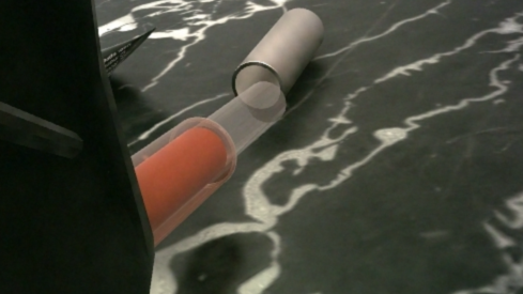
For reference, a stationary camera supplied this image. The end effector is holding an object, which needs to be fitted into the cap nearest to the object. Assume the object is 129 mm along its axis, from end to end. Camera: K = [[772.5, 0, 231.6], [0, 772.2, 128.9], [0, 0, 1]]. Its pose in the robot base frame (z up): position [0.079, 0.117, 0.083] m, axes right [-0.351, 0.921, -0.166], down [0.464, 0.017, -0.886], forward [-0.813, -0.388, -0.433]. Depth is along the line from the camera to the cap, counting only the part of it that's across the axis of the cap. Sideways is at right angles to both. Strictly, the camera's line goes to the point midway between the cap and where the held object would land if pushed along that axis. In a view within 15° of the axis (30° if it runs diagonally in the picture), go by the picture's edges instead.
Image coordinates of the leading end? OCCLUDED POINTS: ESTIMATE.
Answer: (265, 102)
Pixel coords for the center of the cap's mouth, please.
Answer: (257, 87)
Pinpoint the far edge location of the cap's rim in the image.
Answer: (245, 103)
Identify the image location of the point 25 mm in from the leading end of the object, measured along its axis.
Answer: (225, 134)
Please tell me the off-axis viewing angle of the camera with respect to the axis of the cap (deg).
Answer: 32.0
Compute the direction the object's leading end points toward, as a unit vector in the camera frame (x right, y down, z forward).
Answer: [0.39, -0.31, 0.87]
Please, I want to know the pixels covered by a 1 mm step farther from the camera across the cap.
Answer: 3.4
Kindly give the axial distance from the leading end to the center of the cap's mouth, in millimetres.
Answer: 4
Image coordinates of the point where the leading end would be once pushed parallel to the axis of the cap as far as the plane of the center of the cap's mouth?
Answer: (270, 95)
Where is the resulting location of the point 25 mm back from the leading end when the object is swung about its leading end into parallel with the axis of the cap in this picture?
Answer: (229, 152)
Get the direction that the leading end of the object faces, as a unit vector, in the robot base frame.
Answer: [-0.99, 0.02, -0.17]
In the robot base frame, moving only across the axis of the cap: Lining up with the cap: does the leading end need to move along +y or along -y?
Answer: -y
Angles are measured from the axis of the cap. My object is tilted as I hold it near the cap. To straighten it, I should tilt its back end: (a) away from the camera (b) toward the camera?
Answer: a
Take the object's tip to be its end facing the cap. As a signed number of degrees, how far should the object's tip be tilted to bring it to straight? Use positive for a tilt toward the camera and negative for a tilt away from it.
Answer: +6.7°
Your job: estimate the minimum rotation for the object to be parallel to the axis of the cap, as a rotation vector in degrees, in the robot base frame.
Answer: [0, 10, 1]
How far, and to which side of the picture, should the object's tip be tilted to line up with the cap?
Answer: 7.0° to the left
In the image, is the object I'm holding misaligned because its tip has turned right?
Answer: Yes
